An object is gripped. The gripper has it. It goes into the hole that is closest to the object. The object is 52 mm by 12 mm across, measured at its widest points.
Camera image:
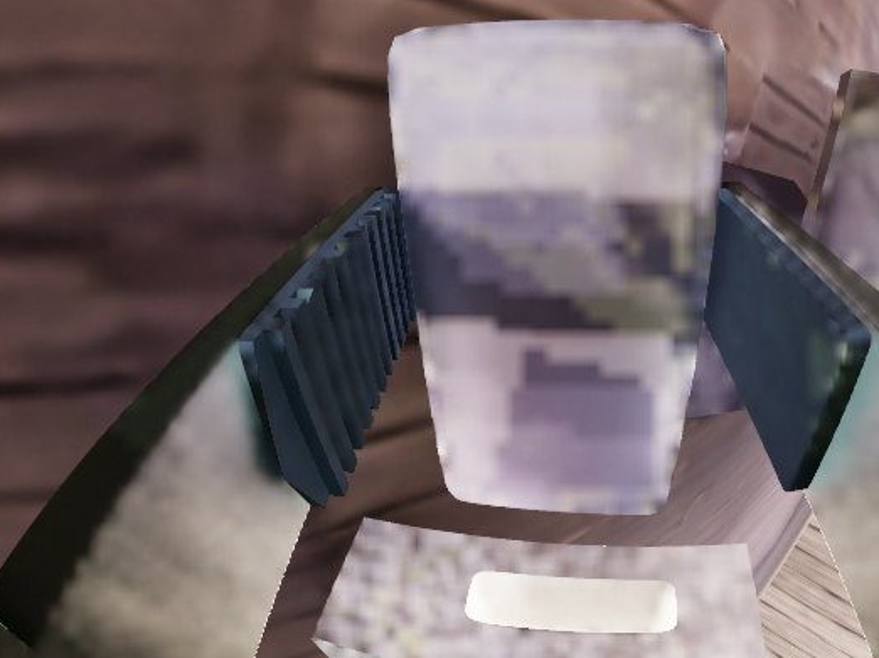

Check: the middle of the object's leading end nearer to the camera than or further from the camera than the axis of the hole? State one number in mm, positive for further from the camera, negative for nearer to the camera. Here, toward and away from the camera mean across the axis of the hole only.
13
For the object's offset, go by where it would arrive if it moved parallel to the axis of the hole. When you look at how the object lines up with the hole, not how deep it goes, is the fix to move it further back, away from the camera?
No
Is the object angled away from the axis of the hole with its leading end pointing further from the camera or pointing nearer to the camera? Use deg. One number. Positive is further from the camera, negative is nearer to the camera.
-1
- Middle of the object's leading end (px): (556, 494)
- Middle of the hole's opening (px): (571, 603)
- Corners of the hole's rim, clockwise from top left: (474, 568), (674, 579), (678, 632), (462, 619)
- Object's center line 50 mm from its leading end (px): (556, 315)
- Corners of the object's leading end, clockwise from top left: (463, 467), (656, 480), (659, 518), (451, 502)
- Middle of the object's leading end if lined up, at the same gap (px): (575, 539)
